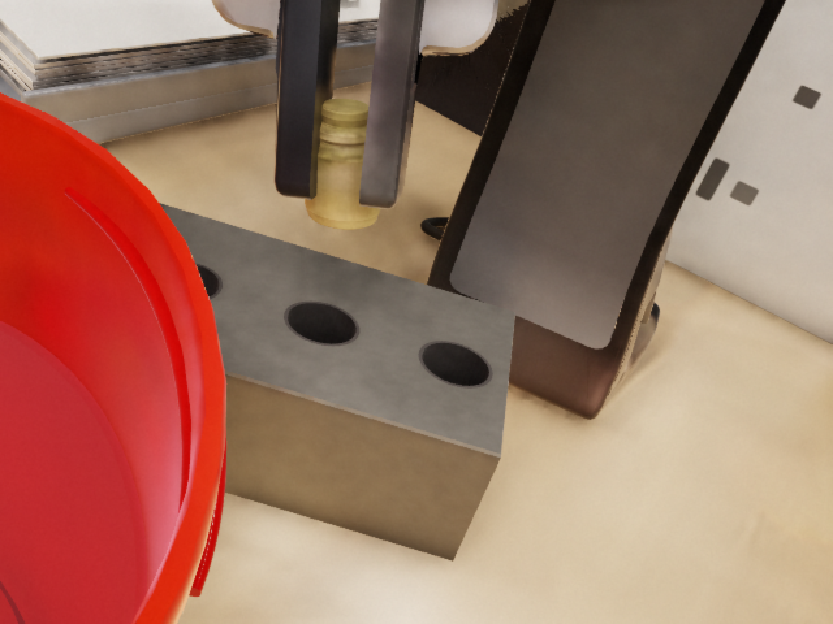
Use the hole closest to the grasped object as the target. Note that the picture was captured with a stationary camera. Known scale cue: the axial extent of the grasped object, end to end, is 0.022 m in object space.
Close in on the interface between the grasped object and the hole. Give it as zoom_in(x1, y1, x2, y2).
zoom_in(180, 50, 520, 390)
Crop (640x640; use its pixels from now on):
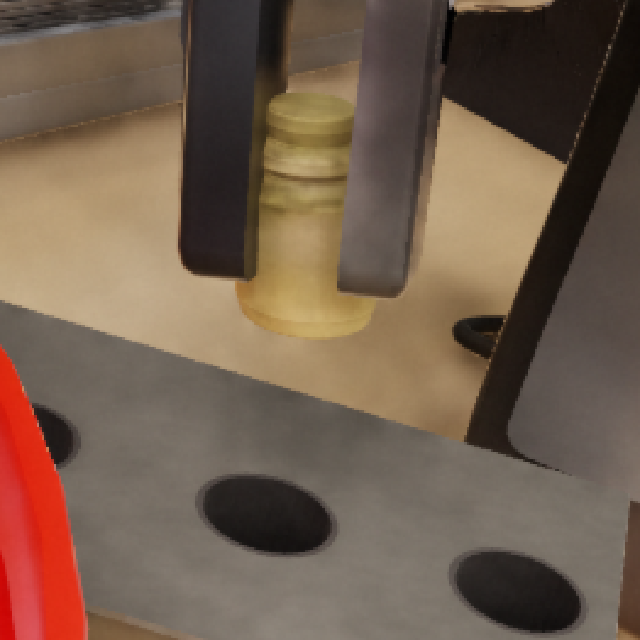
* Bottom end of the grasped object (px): [306, 313]
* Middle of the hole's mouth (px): [267, 514]
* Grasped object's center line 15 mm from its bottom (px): [310, 175]
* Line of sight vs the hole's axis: 52°
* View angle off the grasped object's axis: 64°
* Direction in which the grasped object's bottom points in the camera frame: [-0.08, 0.83, 0.54]
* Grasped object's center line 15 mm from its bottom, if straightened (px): [335, 183]
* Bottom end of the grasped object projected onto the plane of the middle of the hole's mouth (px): [257, 528]
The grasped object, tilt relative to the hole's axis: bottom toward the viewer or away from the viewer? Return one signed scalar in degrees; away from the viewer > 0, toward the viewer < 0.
-3
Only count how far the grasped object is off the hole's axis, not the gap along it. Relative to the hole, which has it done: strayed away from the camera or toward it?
toward
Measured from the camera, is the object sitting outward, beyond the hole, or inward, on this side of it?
Inward
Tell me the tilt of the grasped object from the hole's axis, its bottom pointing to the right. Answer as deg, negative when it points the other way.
10
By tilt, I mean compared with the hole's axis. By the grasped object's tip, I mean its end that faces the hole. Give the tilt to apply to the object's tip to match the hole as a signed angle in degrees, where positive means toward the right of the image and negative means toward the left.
-10°
